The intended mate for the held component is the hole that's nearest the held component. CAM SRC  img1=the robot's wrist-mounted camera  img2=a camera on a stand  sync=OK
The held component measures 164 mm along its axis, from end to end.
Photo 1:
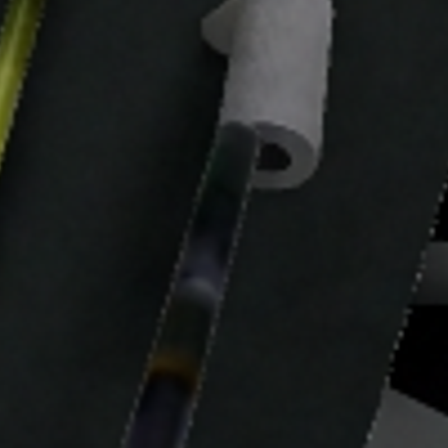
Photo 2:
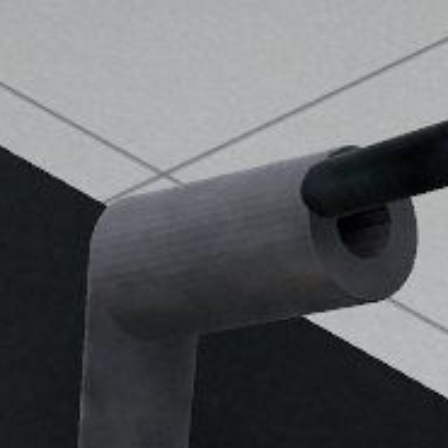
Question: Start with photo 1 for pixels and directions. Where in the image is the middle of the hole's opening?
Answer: [266, 156]

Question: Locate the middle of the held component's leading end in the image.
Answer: [240, 132]

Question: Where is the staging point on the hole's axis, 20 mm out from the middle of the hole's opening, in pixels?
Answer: [252, 253]

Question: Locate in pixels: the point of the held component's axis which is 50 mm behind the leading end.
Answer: [170, 387]

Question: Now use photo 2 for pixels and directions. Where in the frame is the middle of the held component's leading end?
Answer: [320, 192]

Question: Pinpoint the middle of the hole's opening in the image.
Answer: [364, 223]

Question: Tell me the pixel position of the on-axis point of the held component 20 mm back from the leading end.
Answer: [435, 157]

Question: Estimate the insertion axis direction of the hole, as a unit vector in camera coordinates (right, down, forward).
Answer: [-0.78, 0.07, 0.62]

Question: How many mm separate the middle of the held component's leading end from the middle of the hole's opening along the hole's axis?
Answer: 1.9 mm

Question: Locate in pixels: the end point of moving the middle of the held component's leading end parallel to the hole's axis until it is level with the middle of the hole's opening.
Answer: [308, 194]

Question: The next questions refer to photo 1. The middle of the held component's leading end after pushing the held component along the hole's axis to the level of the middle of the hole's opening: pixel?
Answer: [242, 123]

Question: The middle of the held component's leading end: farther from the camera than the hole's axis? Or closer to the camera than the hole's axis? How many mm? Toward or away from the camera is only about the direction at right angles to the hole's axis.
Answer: Closer, 7.7 mm

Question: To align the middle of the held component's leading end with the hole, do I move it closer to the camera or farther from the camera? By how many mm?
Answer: Farther, 7.7 mm

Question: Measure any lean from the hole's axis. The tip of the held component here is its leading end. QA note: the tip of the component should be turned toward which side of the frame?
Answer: Left

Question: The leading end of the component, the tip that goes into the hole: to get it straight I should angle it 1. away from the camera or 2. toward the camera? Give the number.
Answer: 2

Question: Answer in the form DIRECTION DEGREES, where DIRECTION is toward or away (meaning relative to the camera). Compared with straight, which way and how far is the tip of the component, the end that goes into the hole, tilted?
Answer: away 5

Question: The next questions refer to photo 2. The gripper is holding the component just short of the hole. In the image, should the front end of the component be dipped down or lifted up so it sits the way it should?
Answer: up

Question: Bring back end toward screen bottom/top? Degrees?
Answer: Toward screen bottom, 3°
